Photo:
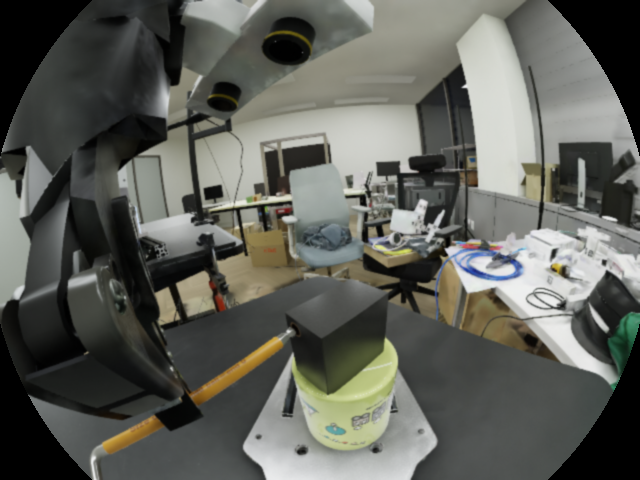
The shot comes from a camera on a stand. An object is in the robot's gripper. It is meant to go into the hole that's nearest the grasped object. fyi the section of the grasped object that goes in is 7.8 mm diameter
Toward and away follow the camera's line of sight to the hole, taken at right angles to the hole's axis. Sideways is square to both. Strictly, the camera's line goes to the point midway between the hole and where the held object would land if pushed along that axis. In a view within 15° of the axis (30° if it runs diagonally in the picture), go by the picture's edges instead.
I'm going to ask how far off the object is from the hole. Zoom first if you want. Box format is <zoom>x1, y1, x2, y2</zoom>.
<zoom>230, 290, 330, 390</zoom>
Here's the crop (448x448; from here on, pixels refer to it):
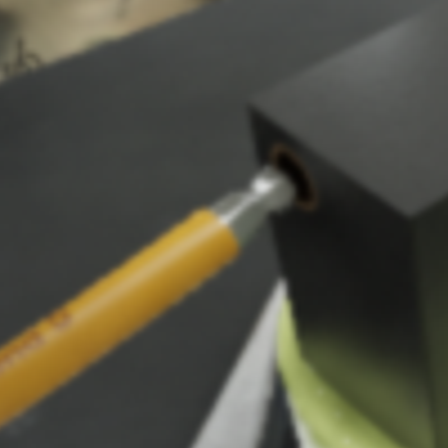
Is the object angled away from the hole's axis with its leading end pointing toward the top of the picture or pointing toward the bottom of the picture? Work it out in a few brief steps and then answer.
Leading end at (285, 182)
30 mm back along its center line: (110, 313)
If it were straight, that would be at (91, 281)
The difference has a component of 36.4 px toward the bottom of the picture
At about 7.97 px/mm, that's 36.4 / 7.97 = 4.6 mm
Its tail end leans asin(4.6 / 30) = 9° that way, so its leading end points toward the top of the picture
=> Up
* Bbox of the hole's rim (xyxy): [275, 150, 312, 204]
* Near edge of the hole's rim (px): (304, 171)
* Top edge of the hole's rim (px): (277, 150)
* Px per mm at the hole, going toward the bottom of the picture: 7.2
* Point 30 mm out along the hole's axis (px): (102, 275)
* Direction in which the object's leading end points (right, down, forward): [0.68, -0.39, 0.62]
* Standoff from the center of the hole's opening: 2.0 mm
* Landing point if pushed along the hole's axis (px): (297, 175)
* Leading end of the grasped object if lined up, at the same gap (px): (281, 184)
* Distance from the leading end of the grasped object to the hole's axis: 1.6 mm
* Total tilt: 9 degrees
